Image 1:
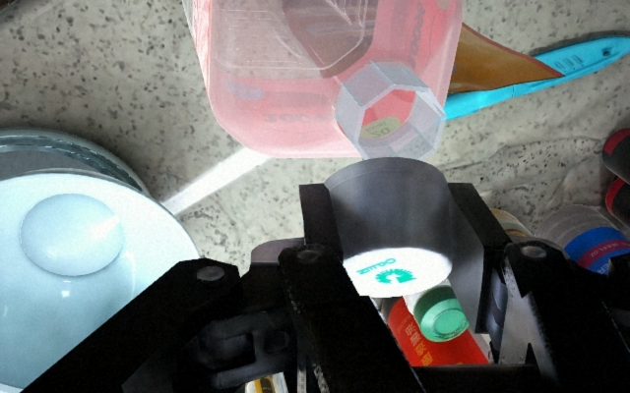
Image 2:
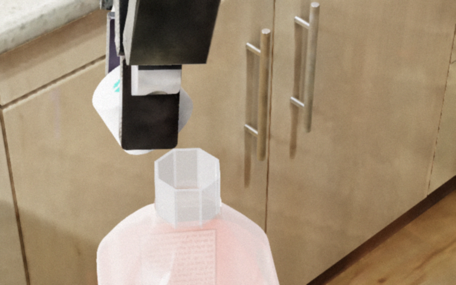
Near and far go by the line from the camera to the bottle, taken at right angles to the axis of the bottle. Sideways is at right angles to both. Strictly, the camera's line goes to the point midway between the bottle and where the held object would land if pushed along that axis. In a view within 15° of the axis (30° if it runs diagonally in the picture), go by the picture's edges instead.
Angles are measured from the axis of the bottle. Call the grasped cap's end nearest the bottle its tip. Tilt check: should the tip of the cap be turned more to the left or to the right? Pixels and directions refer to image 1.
left
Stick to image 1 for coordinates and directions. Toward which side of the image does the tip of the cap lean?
Right
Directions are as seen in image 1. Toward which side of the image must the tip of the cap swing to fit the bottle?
Left
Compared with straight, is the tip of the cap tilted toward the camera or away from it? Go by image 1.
The tip is tilted 19° toward the camera.
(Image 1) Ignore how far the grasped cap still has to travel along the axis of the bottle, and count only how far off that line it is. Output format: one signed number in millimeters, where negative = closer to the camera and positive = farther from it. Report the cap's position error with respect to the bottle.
1.6
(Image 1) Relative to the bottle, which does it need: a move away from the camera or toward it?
toward
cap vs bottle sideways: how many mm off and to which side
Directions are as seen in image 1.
13.5 mm, left
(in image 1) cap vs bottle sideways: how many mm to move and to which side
13.5 mm, right
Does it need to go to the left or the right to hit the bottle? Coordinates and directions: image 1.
right
